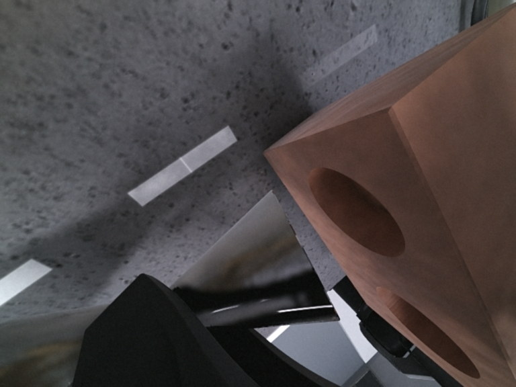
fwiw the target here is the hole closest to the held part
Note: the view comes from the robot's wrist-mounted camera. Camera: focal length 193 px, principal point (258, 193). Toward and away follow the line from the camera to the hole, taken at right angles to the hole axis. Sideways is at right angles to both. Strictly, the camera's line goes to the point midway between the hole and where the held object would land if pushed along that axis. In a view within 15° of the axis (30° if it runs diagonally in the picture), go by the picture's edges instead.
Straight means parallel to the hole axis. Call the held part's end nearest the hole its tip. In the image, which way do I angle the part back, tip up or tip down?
Tip up

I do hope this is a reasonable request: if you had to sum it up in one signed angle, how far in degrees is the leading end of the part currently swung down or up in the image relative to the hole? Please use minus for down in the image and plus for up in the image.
-13.8°

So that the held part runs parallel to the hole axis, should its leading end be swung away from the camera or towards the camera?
away

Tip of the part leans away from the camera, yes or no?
No

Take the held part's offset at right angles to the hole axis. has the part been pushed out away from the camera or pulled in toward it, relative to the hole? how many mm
pulled in toward the camera, 13.0 mm

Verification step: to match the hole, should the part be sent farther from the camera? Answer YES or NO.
YES

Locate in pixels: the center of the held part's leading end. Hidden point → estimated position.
(302, 247)

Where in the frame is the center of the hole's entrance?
(347, 212)

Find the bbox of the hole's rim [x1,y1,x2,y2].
[308, 167, 404, 257]

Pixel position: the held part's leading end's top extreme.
(273, 192)

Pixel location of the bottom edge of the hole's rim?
(394, 257)

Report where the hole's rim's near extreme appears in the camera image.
(370, 192)

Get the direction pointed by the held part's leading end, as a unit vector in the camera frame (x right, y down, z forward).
[0.88, -0.46, -0.07]

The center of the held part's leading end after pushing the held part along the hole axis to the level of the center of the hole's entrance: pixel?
(357, 199)
